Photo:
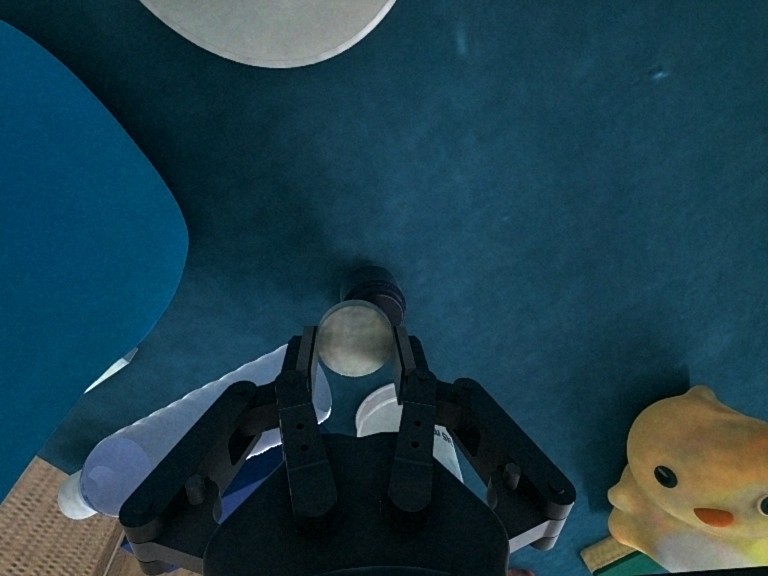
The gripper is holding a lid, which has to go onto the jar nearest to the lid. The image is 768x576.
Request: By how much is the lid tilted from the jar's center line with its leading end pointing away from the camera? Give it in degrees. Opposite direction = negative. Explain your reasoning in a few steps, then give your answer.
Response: If it were straight, the lid would be seen about 35° from end-on
It's seen about 23° from end-on
Its back end leans 35 - 23 = 12° toward the camera, so its leading end points away from the camera
=> +12
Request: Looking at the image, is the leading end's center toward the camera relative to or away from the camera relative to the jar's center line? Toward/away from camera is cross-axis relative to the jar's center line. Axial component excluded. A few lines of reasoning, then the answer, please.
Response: Leading end at (355, 334), jar at (376, 318)
Gap along the axis ≈ 18.8 mm
Pushed straight on, it lands at (351, 316)
Its miss has a component of 7.8 px toward the camera
Scale that way ≈ 1.43 px/mm
Offset = 7.8 / 1.43 = 5.5 mm
=> Toward
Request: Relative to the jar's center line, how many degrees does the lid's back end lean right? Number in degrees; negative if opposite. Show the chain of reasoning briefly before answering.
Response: Leading end at (355, 334)
10 mm back along its center line: (355, 342)
If it were straight, that would be at (356, 345)
The difference has a component of 0.7 px left
At about 1.95 px/mm, that's 0.7 / 1.95 = 0.4 mm
Its back end leans asin(0.4 / 10) = 2° that way, so its leading end points right
=> -2
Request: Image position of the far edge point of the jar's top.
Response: (381, 341)
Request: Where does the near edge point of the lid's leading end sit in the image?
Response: (347, 300)
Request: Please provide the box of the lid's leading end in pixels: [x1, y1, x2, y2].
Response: [317, 299, 391, 367]
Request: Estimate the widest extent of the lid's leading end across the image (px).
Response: 74 px
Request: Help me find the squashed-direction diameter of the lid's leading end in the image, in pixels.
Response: 68 px
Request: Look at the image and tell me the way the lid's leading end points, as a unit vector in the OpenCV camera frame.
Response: [-0.09, -0.27, 0.96]
